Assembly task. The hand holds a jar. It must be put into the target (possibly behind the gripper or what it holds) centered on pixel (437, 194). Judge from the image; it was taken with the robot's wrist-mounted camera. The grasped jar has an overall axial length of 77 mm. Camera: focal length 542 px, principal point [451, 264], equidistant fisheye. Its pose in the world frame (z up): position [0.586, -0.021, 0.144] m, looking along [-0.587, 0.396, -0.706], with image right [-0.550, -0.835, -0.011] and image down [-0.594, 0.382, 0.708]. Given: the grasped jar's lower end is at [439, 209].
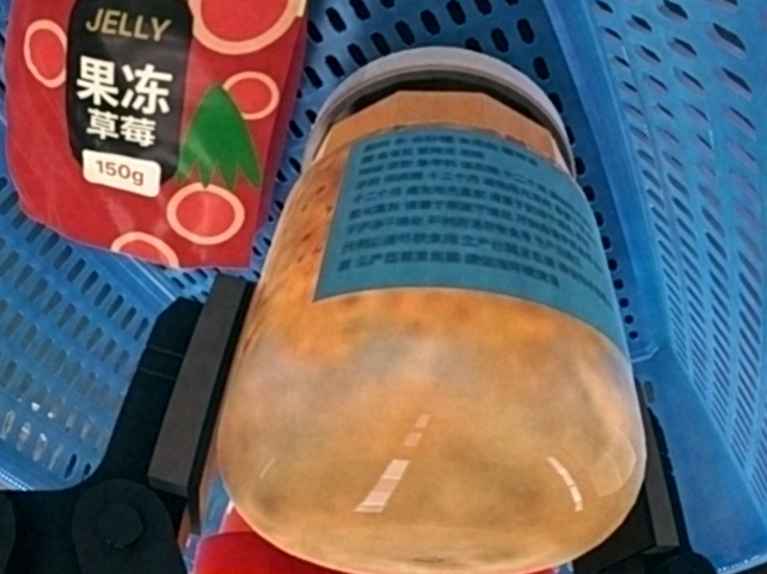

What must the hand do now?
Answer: Move the jar 4.0 mm away from the camera. Then push it straight in.

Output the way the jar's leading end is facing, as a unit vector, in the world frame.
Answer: [0.02, -0.01, -1.00]

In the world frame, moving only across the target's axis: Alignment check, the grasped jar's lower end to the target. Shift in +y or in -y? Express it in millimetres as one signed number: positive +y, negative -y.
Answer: 2.9

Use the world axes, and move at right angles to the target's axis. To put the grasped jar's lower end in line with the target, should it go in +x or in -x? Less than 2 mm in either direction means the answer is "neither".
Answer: -x

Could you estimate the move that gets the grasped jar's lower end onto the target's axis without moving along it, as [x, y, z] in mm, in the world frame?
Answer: [-2.8, 2.9, 0.0]
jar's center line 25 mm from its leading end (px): [436, 291]
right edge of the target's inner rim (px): [564, 201]
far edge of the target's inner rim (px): [433, 282]
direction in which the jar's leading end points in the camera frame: [0.01, -0.72, 0.69]

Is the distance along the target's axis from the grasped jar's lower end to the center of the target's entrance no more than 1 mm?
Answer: no
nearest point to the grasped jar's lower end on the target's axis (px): [435, 222]
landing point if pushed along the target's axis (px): [440, 181]
